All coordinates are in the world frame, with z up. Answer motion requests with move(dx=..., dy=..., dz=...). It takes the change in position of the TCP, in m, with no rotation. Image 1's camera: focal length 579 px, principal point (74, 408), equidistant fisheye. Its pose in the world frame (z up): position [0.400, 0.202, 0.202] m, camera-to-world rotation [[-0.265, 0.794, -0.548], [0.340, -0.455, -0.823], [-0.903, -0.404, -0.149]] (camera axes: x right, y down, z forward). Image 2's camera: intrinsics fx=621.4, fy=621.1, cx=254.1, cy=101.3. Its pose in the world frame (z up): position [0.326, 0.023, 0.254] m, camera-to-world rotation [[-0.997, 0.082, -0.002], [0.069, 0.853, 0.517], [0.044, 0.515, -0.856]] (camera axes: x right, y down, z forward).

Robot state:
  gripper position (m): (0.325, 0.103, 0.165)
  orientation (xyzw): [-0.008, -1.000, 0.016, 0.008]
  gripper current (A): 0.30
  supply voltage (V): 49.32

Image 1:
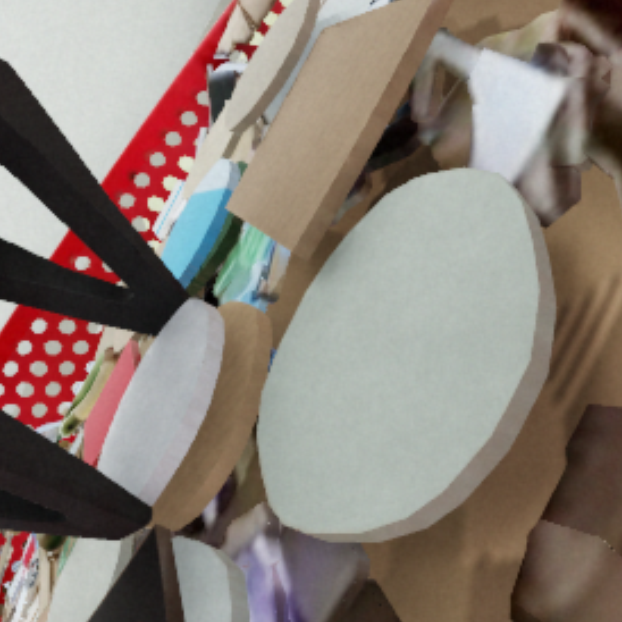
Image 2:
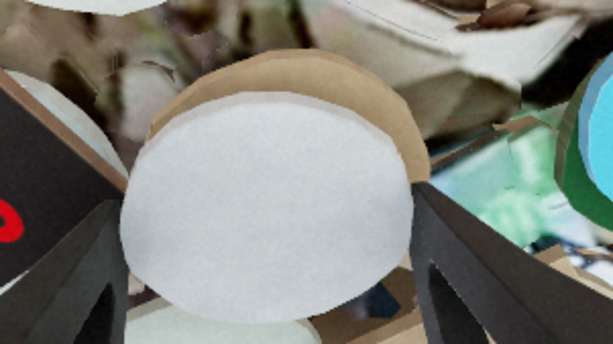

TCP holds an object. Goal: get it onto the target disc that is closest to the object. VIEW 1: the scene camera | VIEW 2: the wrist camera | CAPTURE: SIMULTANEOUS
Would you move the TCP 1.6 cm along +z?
move(dx=0.000, dy=0.000, dz=0.016)
